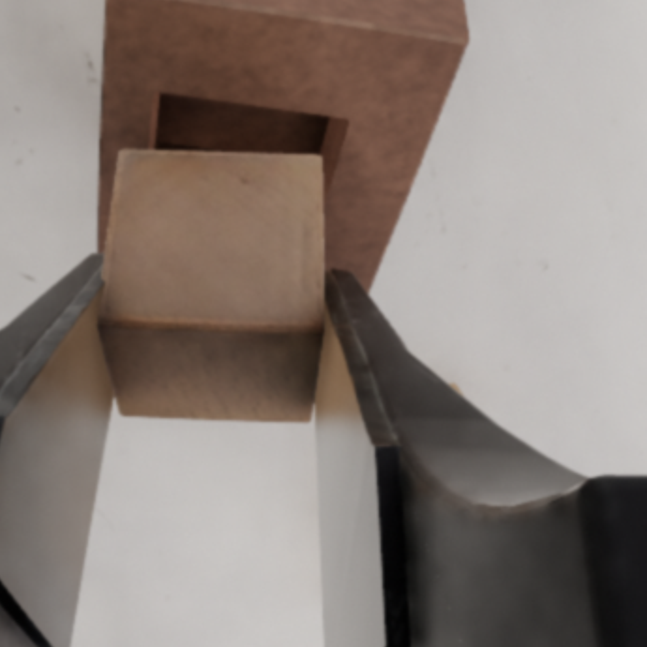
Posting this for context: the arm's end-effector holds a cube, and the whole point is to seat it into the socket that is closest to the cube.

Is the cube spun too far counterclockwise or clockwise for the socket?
Counterclockwise
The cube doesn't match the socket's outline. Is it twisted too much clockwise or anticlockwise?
anticlockwise
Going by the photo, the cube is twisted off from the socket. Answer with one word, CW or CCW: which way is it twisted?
CCW
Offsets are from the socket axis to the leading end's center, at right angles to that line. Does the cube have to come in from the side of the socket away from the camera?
No
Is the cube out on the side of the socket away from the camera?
No
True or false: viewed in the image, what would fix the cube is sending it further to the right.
True
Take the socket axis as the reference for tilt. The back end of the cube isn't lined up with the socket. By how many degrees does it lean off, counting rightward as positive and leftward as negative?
+2°
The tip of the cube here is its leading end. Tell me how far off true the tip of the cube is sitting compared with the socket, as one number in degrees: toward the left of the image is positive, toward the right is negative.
2°
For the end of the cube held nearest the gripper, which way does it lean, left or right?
right
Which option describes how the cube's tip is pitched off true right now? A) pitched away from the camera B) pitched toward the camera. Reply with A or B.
B
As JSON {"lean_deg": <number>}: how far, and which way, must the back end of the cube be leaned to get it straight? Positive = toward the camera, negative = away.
{"lean_deg": 3}
